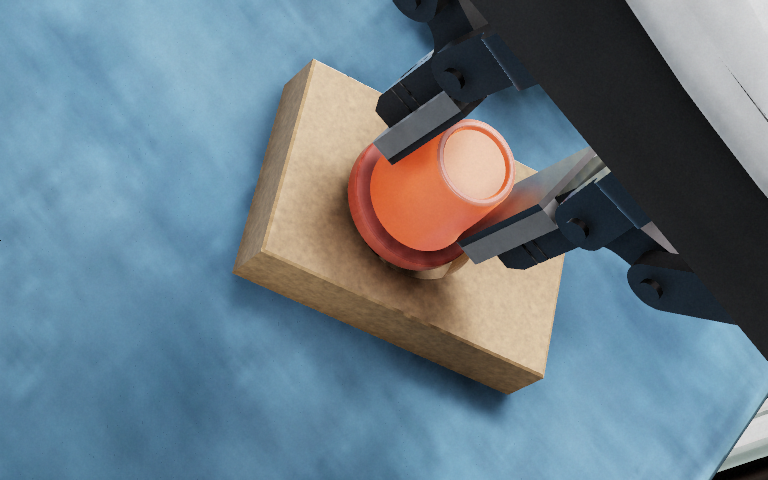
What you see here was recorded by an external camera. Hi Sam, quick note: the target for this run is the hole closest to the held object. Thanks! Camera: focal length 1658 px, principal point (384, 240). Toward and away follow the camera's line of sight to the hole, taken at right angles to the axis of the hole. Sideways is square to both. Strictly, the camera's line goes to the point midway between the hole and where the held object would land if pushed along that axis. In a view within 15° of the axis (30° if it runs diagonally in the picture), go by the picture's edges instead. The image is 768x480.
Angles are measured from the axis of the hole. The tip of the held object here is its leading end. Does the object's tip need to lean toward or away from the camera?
It needs to lean toward the camera.
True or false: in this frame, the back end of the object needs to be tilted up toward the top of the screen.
True
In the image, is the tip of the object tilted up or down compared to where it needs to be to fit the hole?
up
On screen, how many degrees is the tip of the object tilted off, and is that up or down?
2°, up
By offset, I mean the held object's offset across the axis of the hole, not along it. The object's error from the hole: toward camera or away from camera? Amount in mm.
Toward camera, 3 mm.
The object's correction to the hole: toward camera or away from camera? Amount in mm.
Away from camera, 3 mm.
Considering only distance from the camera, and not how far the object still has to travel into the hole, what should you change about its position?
Move it farther from the camera
